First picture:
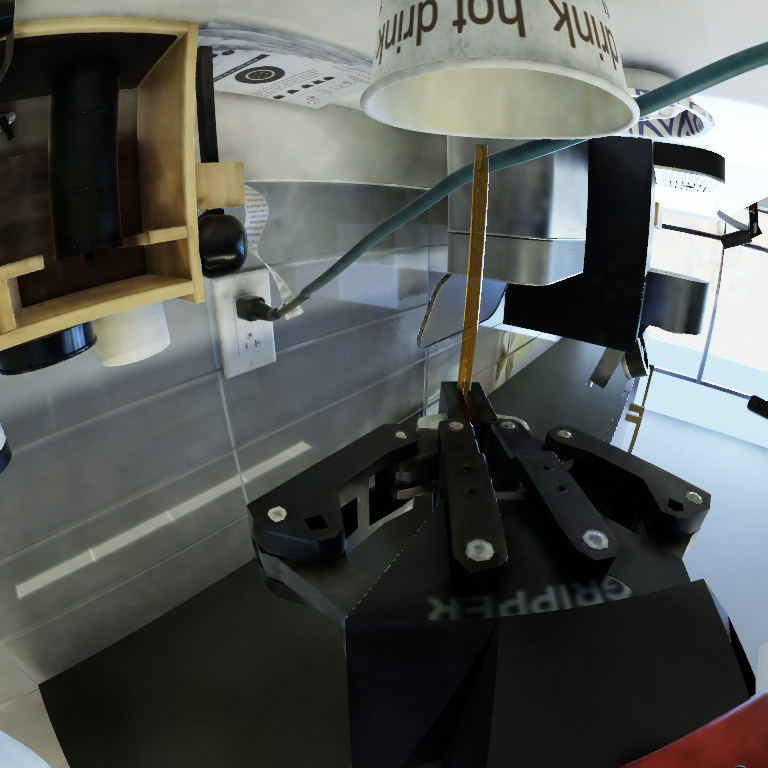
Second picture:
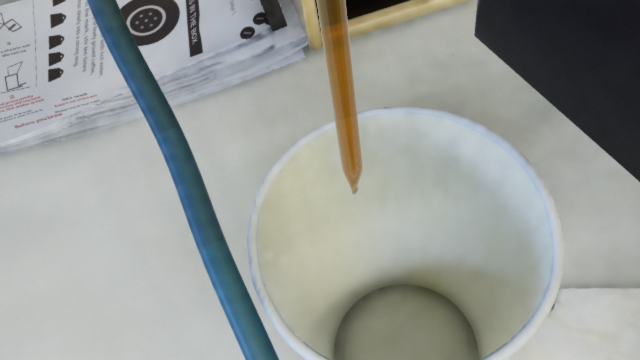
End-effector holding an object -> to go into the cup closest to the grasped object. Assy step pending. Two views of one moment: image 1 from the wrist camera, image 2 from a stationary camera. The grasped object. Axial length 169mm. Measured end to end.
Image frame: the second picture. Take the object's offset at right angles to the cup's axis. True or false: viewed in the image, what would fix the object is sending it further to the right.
True

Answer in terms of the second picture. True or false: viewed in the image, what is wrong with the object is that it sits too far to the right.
False

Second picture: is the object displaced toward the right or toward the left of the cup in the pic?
toward the left

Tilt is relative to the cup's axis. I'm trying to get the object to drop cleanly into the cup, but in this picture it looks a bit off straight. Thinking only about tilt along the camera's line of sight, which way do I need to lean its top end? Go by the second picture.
Toward the camera

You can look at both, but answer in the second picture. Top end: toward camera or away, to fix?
toward

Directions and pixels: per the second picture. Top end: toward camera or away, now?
away

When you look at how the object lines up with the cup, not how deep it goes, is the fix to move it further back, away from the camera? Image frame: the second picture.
No
